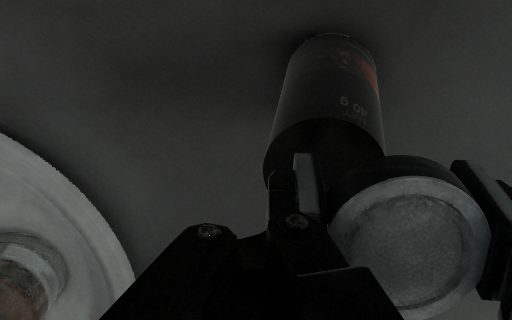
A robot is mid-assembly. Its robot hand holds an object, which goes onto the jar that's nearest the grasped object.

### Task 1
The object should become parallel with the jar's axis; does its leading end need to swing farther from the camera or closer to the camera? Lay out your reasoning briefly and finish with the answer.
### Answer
Leading end at [393, 227]
10 mm back along its center line: [402, 248]
If it were straight, that would be at [396, 251]
The difference has a component of 2.5 px closer to the camera
At about 3.34 px/mm, that's 2.5 / 3.34 = 0.7 mm
Its back end leans asin(0.7 / 10) = 4° that way, so its leading end points farther from the camera
Final answer: closer

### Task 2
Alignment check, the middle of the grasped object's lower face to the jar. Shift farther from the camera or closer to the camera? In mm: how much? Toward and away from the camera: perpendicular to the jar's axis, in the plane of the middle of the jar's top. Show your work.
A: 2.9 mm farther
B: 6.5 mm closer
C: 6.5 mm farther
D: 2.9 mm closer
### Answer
Leading end at [393, 227], jar at [324, 173]
Gap along the axis ≈ 38.9 mm
Pushed straight on, it lands at [385, 154]
Its miss has a component of 17.8 px closer to the camera
Scale that way ≈ 2.73 px/mm
Offset = 17.8 / 2.73 = 6.5 mm
Final answer: C

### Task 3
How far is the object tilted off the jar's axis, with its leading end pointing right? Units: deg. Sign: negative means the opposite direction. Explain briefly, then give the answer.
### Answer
Leading end at [393, 227]
10 mm back along its center line: [402, 248]
If it were straight, that would be at [396, 251]
The difference has a component of 6.4 px right
At about 4.27 px/mm, that's 6.4 / 4.27 = 1.5 mm
Its back end leans asin(1.5 / 10) = 9° that way, so its leading end points left
Final answer: -9
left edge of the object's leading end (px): [314, 233]
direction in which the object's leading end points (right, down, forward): [-0.01, -0.41, 0.91]
